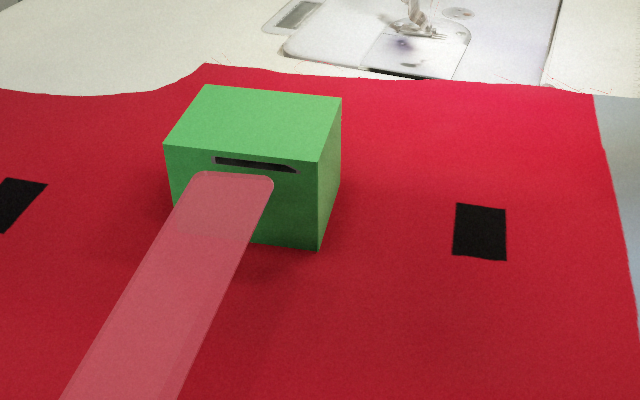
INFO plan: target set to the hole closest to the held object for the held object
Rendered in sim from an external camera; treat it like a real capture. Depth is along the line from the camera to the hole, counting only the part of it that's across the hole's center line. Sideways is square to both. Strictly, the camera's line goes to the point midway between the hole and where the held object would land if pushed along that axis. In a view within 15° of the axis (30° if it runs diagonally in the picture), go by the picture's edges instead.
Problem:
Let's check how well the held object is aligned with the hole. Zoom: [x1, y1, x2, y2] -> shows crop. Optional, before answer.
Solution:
[70, 10, 460, 400]
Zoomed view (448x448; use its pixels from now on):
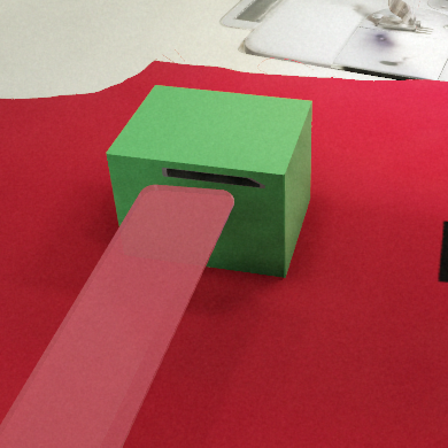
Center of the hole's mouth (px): [212, 177]
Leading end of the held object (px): [190, 190]
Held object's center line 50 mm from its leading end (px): [135, 294]
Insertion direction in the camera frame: [0.21, -0.60, 0.77]
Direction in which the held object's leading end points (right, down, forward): [0.25, -0.67, 0.70]
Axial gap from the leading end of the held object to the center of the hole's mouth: 13.9 mm
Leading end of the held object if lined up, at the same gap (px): [201, 199]
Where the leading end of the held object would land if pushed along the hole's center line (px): [202, 168]
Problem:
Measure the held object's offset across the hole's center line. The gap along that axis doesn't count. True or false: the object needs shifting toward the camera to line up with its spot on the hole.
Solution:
False
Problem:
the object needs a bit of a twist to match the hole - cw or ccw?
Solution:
cw
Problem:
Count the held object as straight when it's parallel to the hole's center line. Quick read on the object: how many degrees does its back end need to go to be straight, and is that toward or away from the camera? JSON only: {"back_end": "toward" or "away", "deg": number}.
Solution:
{"back_end": "toward", "deg": 6.0}
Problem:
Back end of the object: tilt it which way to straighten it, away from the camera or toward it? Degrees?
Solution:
Toward the camera, 6.0°
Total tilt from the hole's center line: 6.0°
